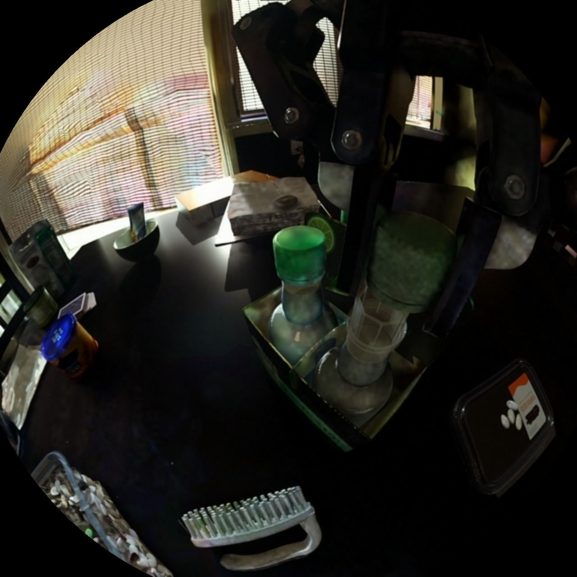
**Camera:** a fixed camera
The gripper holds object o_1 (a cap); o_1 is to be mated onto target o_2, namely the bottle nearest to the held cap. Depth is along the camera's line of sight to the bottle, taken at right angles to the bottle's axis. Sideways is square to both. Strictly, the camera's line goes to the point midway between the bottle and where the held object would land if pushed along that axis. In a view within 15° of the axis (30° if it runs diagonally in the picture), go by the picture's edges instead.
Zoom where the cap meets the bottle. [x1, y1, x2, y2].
[310, 230, 500, 420]
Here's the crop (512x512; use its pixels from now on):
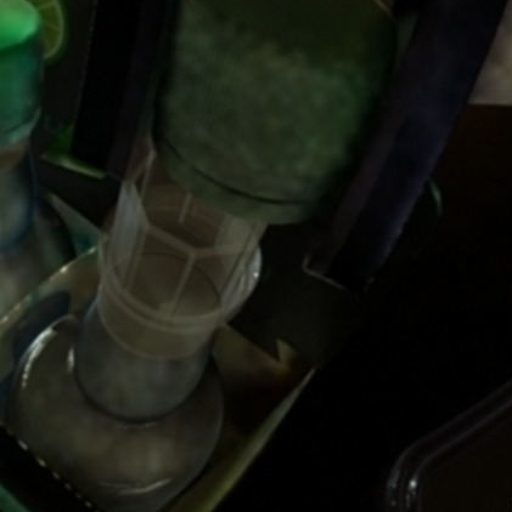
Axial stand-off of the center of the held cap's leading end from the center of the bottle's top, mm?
9.4 mm
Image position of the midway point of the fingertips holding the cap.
[233, 184]
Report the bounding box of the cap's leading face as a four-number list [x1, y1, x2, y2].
[150, 81, 343, 225]
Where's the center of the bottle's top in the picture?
[200, 195]
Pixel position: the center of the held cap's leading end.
[250, 144]
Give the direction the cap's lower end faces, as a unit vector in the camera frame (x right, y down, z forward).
[0.08, 0.72, 0.69]
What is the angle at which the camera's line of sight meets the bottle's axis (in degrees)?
46
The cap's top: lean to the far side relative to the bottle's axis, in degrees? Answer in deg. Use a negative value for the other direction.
0
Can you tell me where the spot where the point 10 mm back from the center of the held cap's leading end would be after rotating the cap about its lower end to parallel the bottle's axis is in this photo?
[272, 76]
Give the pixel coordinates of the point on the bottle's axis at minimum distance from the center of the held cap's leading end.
[217, 141]
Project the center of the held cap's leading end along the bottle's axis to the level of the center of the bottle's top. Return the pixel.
[230, 198]
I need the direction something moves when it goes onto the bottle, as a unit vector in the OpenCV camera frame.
[0.07, 0.72, 0.68]
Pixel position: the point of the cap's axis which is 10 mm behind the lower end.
[272, 77]
